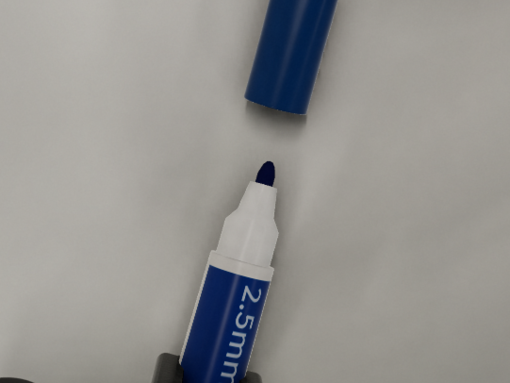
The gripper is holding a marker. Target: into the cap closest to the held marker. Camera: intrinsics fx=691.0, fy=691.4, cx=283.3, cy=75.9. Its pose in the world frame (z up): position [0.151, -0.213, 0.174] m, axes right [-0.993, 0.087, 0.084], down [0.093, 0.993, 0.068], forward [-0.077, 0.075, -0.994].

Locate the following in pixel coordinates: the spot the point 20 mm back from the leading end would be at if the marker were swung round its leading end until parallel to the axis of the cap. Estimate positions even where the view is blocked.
[249, 239]
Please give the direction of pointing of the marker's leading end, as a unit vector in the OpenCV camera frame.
[0.27, -0.94, 0.20]
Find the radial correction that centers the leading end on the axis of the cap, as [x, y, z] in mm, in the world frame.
[1.9, -0.7, -3.9]
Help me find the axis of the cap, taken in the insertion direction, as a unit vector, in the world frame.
[-0.35, -0.94, 0.00]
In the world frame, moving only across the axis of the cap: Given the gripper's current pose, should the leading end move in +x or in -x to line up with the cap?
+x
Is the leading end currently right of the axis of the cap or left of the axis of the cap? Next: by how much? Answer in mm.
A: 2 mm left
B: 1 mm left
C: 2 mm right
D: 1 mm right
C
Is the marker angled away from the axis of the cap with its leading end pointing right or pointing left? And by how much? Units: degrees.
1 degree right
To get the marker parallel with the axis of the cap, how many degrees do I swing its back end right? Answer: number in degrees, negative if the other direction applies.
1
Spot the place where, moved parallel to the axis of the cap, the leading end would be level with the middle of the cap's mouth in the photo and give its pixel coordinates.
[284, 110]
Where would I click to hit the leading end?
[270, 161]
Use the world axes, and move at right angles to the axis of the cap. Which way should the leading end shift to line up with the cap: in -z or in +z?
-z
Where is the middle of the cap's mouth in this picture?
[274, 106]
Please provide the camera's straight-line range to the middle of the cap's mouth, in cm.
17.1 cm
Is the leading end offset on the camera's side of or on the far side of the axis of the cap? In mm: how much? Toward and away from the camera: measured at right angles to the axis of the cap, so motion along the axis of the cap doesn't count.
Can't tell exactly from this view: somewhere between 7 mm to the camera's side and 5 mm to the far side. A closer look or another angle would help.
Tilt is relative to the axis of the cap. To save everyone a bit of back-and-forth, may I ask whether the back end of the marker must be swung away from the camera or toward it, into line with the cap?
Away
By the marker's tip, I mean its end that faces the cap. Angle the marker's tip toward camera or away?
toward
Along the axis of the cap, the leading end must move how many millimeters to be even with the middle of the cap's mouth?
13 mm
